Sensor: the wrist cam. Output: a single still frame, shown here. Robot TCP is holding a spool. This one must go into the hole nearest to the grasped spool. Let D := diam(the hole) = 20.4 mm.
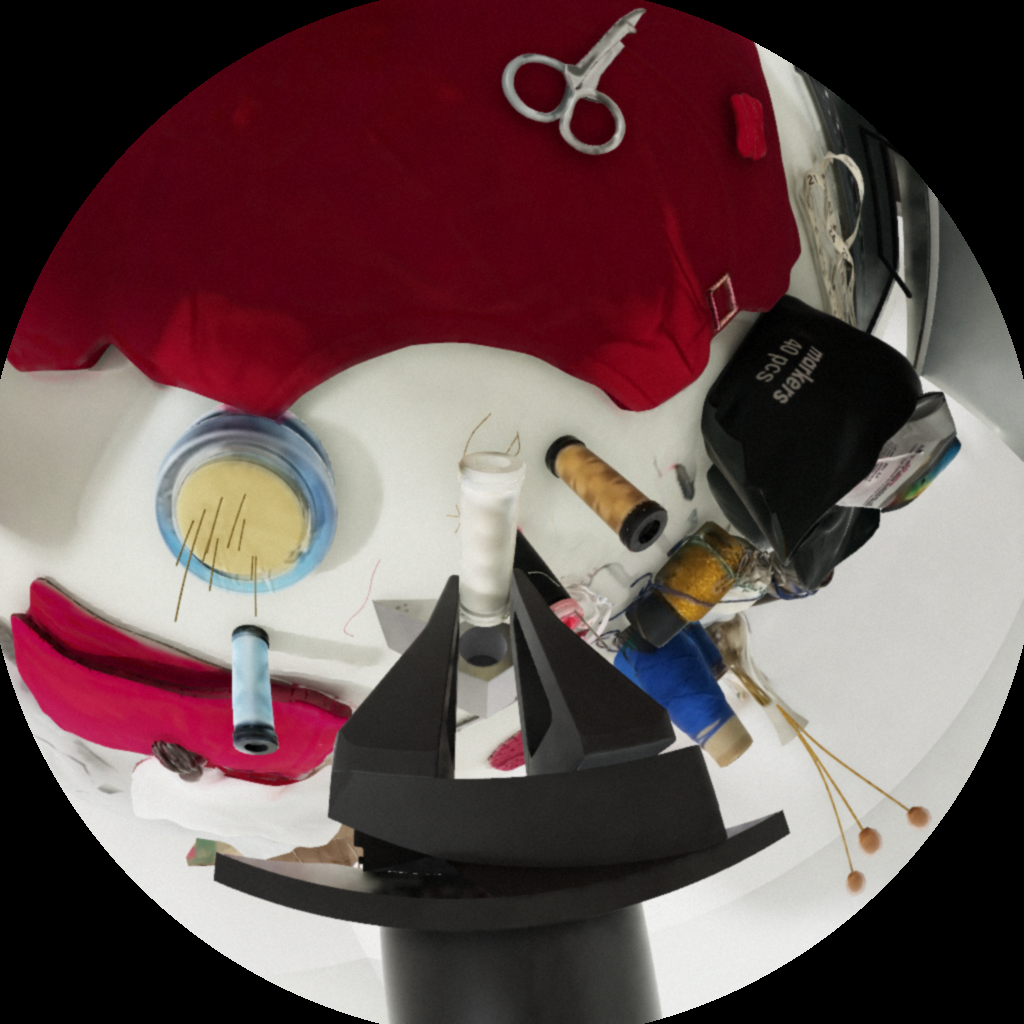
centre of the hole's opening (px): (482, 645)
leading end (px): (484, 609)
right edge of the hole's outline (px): (507, 646)
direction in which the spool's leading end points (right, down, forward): [-0.08, 0.88, 0.47]
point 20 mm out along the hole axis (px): (483, 618)
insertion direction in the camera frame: [-0.07, 0.79, 0.60]
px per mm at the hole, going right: 2.4
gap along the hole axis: 25.4 mm
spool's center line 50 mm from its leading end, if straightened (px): (487, 497)
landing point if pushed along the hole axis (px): (483, 645)
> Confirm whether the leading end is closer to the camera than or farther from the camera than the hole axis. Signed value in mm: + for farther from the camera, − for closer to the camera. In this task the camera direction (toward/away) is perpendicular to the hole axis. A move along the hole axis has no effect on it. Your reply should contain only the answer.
0.2
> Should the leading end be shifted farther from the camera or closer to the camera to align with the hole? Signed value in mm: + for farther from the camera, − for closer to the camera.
-0.2
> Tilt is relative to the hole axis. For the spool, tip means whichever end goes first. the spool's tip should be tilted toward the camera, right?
no
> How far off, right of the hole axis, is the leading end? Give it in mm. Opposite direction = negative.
0.3
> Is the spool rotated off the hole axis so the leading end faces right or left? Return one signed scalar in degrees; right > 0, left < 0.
-1
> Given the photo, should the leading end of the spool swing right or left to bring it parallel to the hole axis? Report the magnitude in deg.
right, 1 degree
